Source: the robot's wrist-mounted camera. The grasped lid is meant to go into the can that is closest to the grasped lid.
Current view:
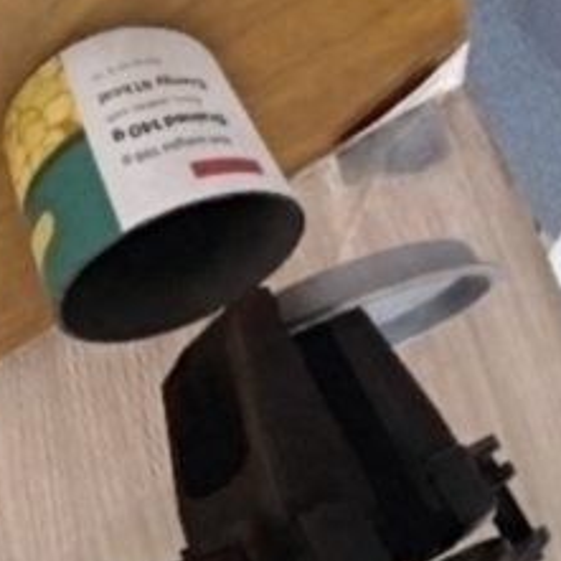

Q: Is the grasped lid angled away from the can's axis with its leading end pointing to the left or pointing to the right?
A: right
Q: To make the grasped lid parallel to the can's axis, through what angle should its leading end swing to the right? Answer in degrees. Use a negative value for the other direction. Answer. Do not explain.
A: -10
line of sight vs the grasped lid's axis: 76°
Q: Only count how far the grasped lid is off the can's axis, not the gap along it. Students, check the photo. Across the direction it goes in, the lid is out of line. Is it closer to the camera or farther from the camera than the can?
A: Closer
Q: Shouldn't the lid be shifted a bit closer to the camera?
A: No
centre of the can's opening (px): (185, 277)
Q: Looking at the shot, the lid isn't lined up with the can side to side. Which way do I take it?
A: Left
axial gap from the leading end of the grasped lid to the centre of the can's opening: 24.9 mm
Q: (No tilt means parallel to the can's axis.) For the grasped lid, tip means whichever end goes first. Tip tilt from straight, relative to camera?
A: 2° toward the camera.
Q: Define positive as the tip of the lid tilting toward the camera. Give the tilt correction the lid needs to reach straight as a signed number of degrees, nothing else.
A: -2
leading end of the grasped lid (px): (348, 303)
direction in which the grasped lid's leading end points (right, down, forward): [-0.33, -0.84, 0.43]
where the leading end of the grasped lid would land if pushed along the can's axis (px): (295, 214)
